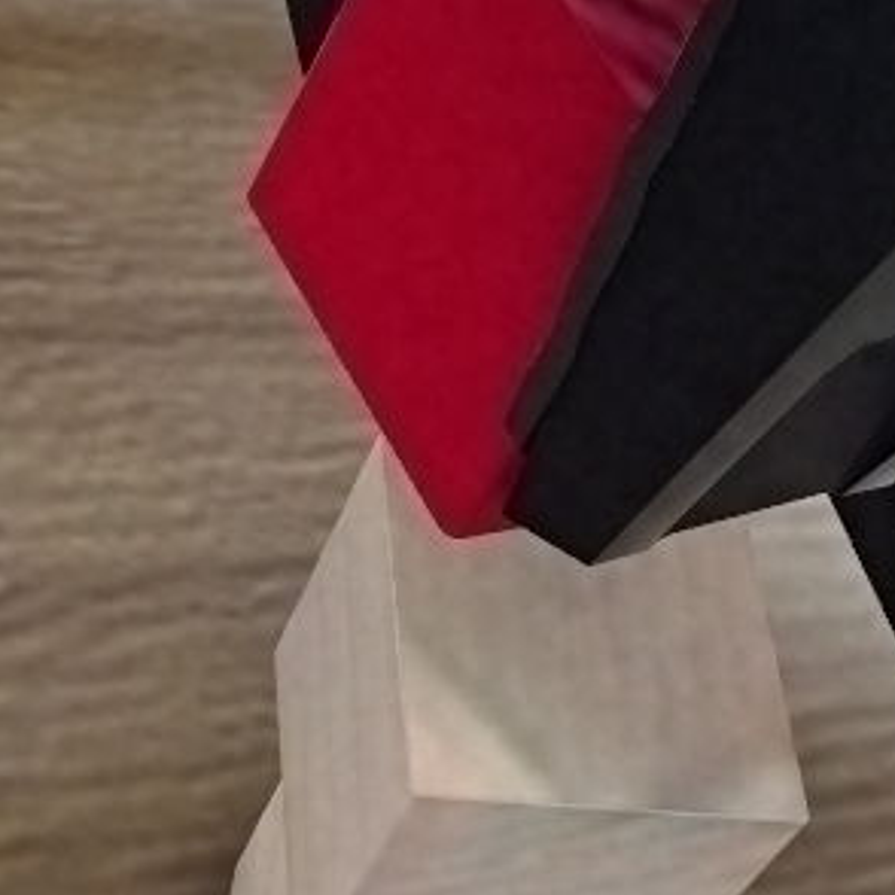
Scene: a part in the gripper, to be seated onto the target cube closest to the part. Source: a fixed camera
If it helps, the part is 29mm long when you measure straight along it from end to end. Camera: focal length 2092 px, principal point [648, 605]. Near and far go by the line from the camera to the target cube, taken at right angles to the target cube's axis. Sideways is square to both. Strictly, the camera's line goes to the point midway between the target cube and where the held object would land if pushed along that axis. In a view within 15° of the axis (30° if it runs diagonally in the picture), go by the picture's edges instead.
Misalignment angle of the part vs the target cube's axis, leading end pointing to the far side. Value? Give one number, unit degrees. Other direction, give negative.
-5.4

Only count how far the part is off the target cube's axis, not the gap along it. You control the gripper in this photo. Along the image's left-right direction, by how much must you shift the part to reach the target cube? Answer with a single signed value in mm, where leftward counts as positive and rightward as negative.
-14.2 mm

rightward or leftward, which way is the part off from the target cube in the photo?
leftward

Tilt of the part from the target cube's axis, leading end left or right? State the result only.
Left

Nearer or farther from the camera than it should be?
farther

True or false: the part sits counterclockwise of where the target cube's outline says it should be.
True.

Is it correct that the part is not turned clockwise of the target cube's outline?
Yes

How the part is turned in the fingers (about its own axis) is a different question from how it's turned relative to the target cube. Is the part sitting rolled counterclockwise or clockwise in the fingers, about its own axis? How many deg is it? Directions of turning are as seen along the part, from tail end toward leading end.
Counterclockwise, 1.9 degrees

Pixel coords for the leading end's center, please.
[518, 341]

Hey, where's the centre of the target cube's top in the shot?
[593, 620]

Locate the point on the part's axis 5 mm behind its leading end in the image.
[552, 289]

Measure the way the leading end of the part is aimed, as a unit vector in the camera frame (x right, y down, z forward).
[-0.48, 0.58, 0.66]

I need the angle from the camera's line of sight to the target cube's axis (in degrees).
41.7 degrees

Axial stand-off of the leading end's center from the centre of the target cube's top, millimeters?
15.6 mm

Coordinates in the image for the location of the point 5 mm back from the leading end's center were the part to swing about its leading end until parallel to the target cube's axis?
[545, 291]

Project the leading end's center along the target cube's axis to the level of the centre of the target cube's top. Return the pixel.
[442, 483]

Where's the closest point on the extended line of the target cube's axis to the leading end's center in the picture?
[683, 489]
